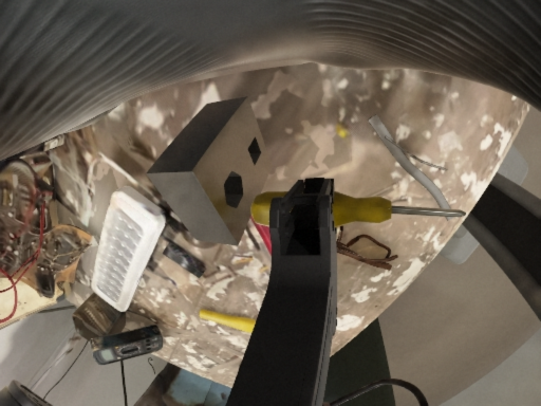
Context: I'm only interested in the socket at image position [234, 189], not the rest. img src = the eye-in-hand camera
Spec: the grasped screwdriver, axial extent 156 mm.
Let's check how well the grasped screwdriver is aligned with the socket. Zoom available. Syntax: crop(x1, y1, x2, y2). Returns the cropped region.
crop(180, 120, 380, 320)
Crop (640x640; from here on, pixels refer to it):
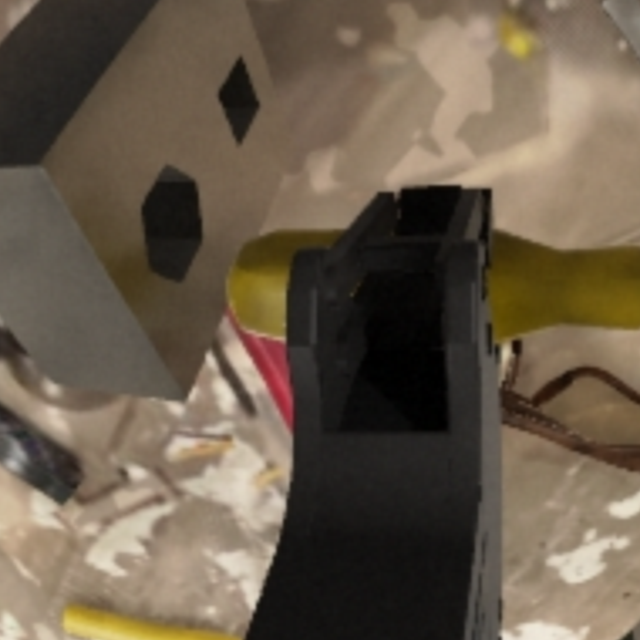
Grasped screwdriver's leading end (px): (236,287)
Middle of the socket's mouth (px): (174,224)
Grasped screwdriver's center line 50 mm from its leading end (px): (450,289)
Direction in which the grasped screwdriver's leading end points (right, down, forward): [-0.94, 0.00, 0.35]
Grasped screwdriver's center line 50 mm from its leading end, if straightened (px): (447,299)
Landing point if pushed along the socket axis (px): (198,284)
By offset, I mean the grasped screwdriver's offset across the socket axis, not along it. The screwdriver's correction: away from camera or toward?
Toward the camera.
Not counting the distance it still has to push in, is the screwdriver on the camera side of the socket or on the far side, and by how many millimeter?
On the far side, 12.4 mm.
